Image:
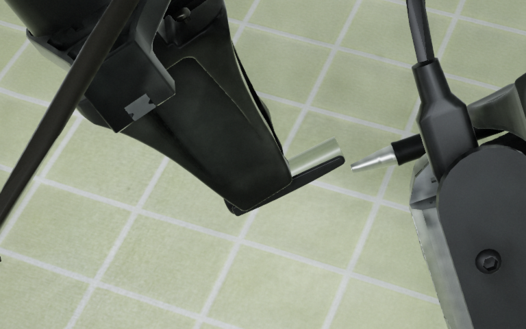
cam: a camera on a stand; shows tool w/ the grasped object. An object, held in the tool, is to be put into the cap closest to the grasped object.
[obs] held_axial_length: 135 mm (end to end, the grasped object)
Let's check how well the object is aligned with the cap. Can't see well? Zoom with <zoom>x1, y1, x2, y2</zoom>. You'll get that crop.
<zoom>310, 100, 440, 230</zoom>
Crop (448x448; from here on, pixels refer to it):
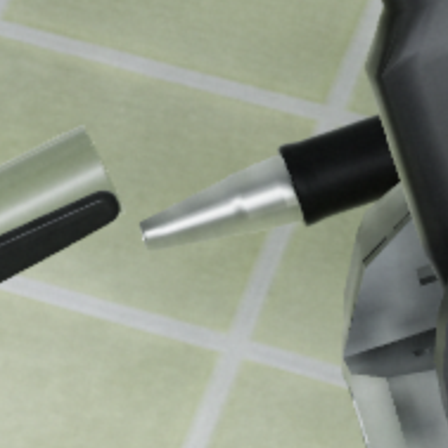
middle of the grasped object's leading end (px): (143, 237)
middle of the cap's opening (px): (104, 168)
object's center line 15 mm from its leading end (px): (287, 188)
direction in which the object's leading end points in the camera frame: [-0.95, 0.32, 0.05]
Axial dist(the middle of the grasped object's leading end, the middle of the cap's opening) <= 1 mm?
yes
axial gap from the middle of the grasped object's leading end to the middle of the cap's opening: 0.5 mm
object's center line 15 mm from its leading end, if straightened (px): (280, 171)
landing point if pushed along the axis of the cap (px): (138, 239)
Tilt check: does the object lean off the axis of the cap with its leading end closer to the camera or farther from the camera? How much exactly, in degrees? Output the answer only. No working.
3° closer
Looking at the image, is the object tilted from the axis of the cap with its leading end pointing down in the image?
no
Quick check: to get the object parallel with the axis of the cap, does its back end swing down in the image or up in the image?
up
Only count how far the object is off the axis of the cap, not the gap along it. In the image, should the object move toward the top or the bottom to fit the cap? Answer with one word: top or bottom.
top
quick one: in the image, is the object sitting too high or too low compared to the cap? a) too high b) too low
b
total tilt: 8°
